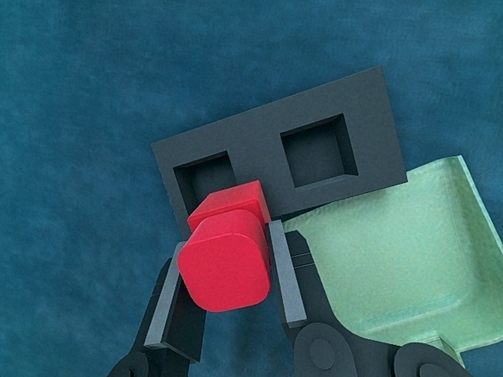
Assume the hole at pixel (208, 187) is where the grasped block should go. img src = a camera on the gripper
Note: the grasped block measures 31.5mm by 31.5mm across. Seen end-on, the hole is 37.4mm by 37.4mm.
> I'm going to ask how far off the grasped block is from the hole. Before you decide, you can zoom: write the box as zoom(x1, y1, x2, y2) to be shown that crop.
zoom(120, 80, 390, 350)
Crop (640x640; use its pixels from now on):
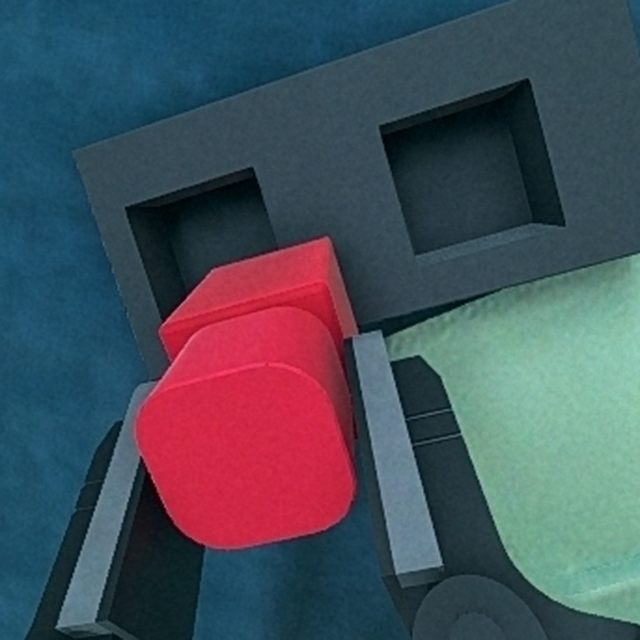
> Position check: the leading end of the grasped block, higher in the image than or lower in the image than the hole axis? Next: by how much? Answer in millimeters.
13.6 mm lower
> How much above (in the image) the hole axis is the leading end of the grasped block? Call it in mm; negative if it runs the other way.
-13.6
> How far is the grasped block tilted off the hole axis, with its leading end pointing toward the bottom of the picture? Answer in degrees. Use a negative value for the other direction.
-8
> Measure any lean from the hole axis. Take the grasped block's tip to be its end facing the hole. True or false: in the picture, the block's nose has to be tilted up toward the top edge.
False
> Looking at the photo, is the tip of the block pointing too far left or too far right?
It's pointing too far left.
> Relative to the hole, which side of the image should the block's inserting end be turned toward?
Right
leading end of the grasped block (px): (288, 309)
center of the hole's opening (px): (208, 254)
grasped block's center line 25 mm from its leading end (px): (275, 353)
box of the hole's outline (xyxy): [124, 165, 295, 336]
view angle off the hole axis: 20°
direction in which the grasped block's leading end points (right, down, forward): [0.05, -0.26, 0.97]
